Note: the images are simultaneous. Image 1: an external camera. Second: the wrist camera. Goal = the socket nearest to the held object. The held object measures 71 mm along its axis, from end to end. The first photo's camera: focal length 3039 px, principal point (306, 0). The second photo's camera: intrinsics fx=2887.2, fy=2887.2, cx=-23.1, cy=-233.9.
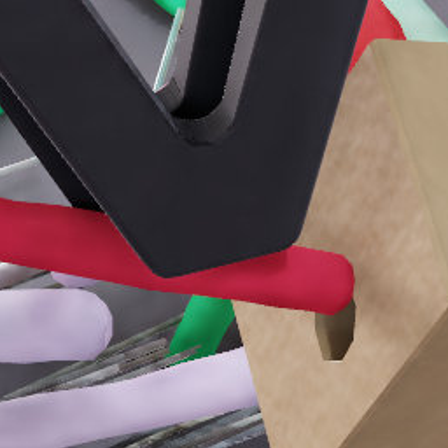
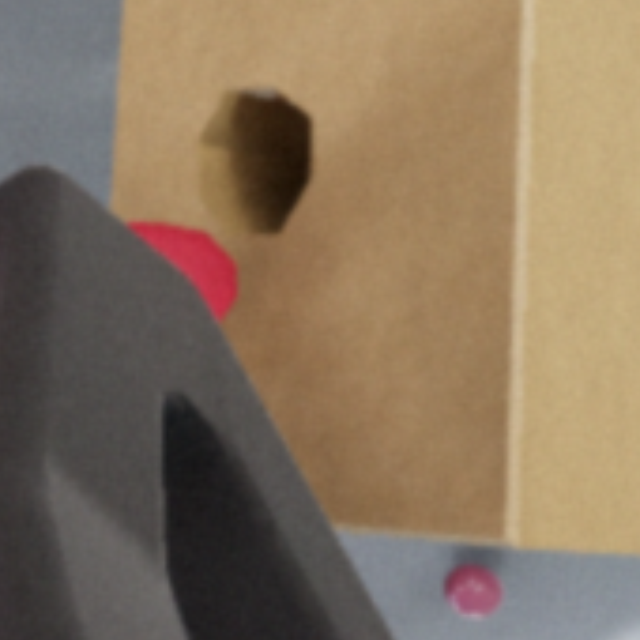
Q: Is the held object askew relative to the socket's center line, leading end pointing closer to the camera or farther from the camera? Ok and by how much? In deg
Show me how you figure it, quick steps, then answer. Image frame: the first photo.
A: If it were straight, the held object would be seen about 62° from end-on
It's seen about 68° from end-on
Its tail end leans 68 - 62 = 6° farther from the camera, so its leading end points closer to the camera
So: closer, 6°
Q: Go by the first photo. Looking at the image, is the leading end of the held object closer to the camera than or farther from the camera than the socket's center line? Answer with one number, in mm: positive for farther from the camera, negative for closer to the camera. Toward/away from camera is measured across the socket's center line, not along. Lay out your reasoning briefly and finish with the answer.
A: The first photo: leading end at (349, 287), socket at (334, 317)
The second photo: leading end at (210, 283), socket at (253, 159)
Let g be the gap along the axis, d the offset away from the first photo's camera, and s the offset downward in the first photo
s ≈ -3.0 mm
In the first photo it looks -1.5 mm out along the axis: 0.89 g + 0.46 d = -1.5
In the second photo it looks 7.6 mm across the axis (down is positive): -0.92 d - 0.4 s = 7.6
Solving: g = 1.9 mm, d = -7.0 mm
So: -7.0
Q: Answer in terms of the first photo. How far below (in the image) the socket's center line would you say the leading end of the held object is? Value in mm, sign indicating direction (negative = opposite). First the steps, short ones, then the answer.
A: Leading end at (349, 287), socket at (334, 317)
Gap along the axis ≈ 1.9 mm
Pushed straight in, it lands at (367, 287)
Its miss has a component of 30.3 px up in the image
Scale that way ≈ 10.08 px/mm
Offset = 30.3 / 10.08 = 3.0 mm
So: -3.0
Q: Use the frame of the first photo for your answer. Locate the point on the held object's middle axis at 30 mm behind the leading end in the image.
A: (61, 235)
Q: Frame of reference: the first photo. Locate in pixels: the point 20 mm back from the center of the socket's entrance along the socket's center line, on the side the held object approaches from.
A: (152, 316)
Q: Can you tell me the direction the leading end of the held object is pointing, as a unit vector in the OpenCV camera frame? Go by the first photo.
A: [0.92, 0.20, 0.34]
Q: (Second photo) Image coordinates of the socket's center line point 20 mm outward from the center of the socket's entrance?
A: (19, 115)
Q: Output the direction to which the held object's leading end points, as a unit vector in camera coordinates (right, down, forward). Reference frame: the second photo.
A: [0.57, 0.23, 0.79]
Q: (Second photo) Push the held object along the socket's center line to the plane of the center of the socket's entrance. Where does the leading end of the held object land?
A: (231, 286)
